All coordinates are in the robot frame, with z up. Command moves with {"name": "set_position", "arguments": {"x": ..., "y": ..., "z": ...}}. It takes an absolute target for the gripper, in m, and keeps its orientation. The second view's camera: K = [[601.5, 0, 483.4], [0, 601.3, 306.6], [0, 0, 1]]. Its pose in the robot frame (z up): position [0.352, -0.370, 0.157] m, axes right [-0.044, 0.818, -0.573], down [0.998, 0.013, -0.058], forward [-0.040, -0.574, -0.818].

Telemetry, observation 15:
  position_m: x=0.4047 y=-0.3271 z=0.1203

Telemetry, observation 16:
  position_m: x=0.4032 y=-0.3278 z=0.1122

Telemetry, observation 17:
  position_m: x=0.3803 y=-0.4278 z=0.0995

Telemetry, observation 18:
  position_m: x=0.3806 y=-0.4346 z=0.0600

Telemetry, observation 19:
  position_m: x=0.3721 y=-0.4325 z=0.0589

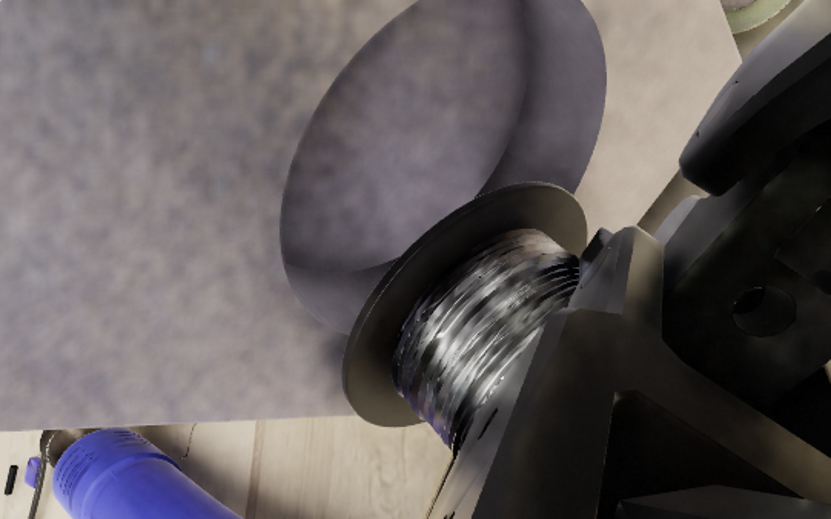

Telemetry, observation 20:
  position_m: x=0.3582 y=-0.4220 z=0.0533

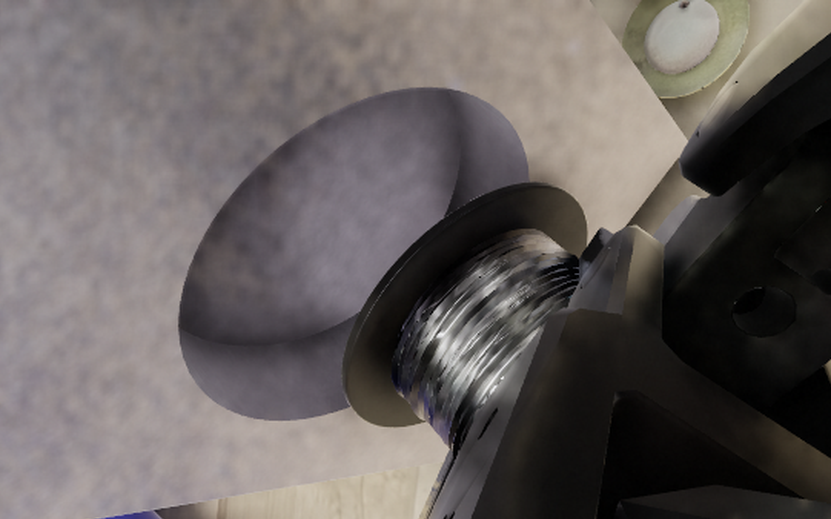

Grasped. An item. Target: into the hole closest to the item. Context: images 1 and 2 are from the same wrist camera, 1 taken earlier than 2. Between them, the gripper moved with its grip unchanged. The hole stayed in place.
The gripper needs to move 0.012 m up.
{"name": "set_position", "arguments": {"x": 0.3582, "y": -0.4220, "z": 0.0653}}
